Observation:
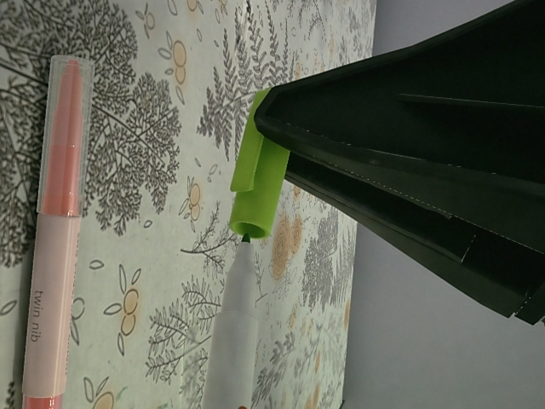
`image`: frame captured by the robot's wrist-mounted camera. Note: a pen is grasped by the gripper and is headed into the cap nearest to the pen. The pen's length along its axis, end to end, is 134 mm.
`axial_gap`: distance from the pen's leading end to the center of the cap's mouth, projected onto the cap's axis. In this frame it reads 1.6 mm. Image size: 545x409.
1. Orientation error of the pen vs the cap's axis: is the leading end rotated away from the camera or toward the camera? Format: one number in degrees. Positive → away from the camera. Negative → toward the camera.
10
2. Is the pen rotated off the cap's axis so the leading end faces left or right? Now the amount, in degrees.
Left, 6°
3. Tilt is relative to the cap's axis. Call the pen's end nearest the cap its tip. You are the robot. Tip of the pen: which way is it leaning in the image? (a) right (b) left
b
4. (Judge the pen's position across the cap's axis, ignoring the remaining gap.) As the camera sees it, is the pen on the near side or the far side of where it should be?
the near side
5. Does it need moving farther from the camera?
Yes.
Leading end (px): (246,233)
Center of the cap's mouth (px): (249,229)
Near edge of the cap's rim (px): (250,223)
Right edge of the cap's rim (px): (265,233)
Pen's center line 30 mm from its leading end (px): (233,347)
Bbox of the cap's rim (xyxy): [233, 222, 265, 236]
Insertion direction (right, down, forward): [0.21, -0.88, 0.42]
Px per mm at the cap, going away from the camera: 1.5
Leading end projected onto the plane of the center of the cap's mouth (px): (248,227)
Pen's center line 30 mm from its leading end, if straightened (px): (217,350)
